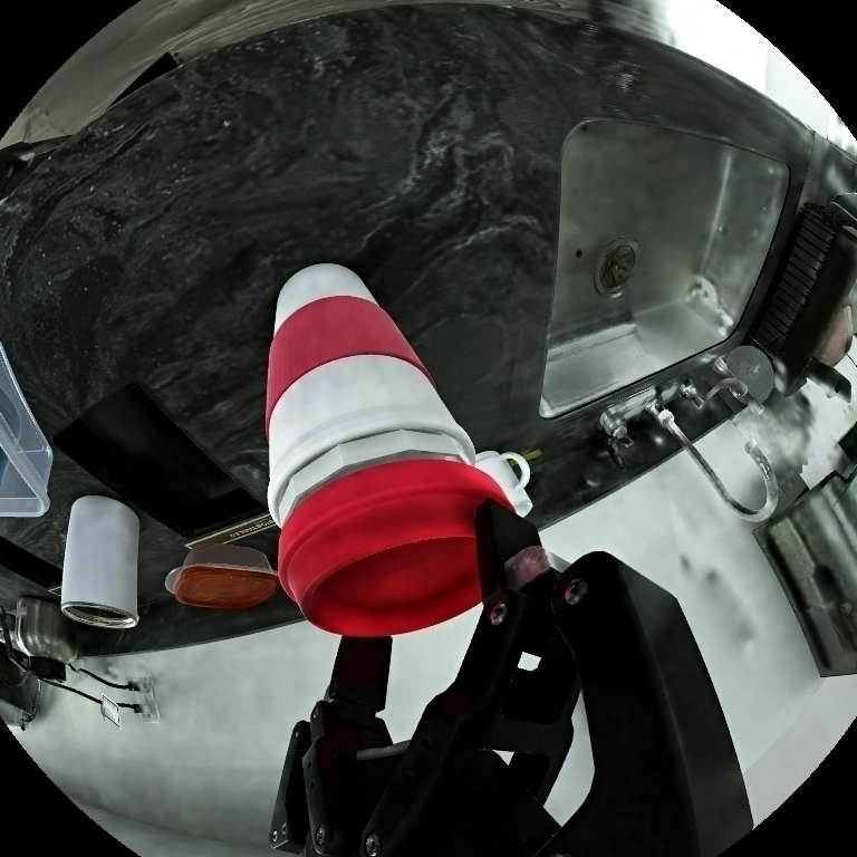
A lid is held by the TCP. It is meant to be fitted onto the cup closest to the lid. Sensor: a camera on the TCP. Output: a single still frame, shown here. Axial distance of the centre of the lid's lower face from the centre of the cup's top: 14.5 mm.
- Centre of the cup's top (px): (383, 514)
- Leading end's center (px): (397, 545)
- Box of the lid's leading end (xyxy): [279, 459, 505, 598]
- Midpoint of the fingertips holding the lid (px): (425, 565)
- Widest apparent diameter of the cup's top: 200 px
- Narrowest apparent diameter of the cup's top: 91 px
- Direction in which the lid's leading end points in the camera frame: [-0.28, -0.60, 0.74]
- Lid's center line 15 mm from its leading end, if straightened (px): (410, 580)
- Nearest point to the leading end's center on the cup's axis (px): (394, 546)
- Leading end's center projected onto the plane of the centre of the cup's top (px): (386, 513)
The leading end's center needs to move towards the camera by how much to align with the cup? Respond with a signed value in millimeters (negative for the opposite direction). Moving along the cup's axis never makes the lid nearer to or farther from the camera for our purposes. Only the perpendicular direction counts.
+0.1
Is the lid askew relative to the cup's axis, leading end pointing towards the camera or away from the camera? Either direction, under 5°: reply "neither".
Away
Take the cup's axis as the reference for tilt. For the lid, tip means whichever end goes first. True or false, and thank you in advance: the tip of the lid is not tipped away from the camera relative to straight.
False
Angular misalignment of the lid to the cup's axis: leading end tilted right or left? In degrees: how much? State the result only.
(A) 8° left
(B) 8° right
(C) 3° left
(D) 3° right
D
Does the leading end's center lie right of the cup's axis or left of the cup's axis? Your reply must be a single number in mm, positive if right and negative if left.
+1.4
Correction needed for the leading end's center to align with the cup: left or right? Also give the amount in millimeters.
1.4 mm left
